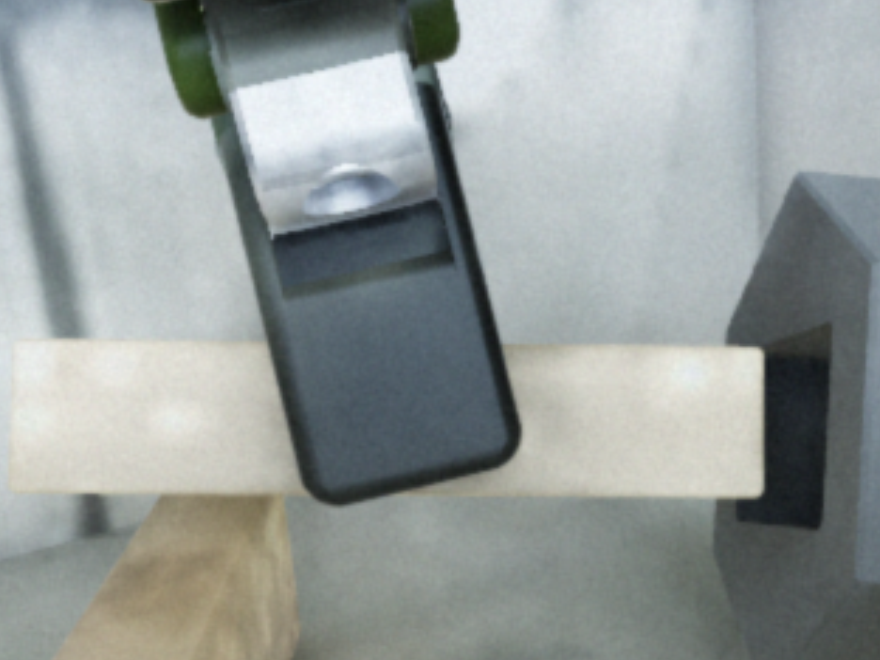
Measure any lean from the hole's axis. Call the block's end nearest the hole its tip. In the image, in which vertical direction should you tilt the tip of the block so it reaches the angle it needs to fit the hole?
Down

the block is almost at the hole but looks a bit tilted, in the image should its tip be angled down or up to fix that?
its tip should be angled down.
